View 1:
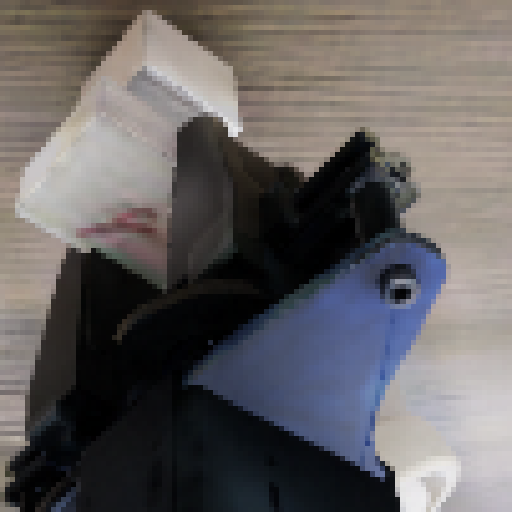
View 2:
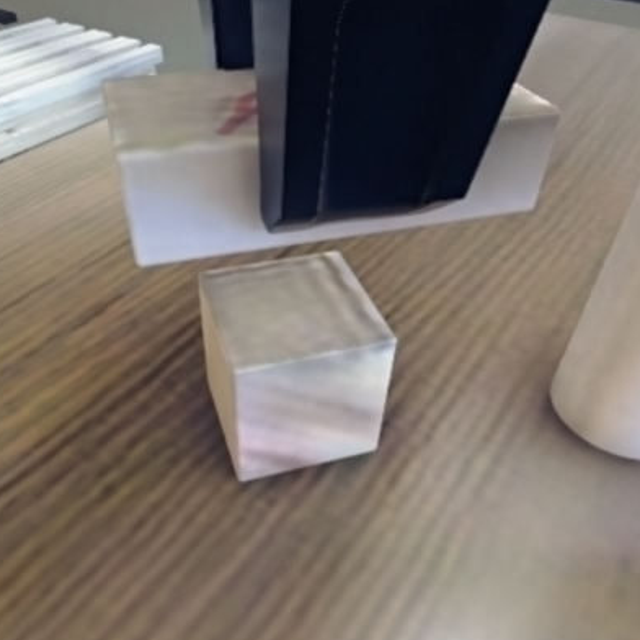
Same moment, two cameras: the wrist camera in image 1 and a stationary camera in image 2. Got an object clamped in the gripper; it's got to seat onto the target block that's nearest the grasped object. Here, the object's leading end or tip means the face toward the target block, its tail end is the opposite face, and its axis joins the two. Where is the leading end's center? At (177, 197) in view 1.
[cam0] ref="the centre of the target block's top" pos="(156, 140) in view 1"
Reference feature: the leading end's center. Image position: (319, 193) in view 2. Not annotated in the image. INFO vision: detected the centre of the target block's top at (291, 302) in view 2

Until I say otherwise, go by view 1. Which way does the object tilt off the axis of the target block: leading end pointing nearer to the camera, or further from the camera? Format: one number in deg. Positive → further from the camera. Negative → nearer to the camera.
1
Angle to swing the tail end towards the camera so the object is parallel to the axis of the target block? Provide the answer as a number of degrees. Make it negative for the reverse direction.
-1
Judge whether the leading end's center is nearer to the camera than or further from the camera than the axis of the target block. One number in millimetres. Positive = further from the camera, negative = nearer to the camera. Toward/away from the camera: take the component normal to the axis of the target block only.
2
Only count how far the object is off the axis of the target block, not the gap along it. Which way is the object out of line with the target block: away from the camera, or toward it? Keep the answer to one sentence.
It is out of line away from the camera.
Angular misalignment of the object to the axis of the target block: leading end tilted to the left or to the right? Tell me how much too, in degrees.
Left, 1°
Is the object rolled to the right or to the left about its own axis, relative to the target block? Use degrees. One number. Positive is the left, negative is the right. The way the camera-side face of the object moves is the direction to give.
-1
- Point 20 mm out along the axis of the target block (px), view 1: (155, 192)
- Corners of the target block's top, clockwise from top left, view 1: (143, 62), (244, 130), (168, 210), (69, 150)
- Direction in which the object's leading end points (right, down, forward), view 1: [-0.01, -0.49, 0.87]
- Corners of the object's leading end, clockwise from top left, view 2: (118, 175), (447, 139), (534, 211), (137, 269)
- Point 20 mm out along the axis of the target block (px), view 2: (293, 197)
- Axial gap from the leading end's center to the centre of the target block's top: 19 mm
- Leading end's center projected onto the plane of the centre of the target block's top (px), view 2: (314, 293)
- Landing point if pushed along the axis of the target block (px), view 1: (176, 146)
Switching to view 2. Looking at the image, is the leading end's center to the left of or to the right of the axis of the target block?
Right
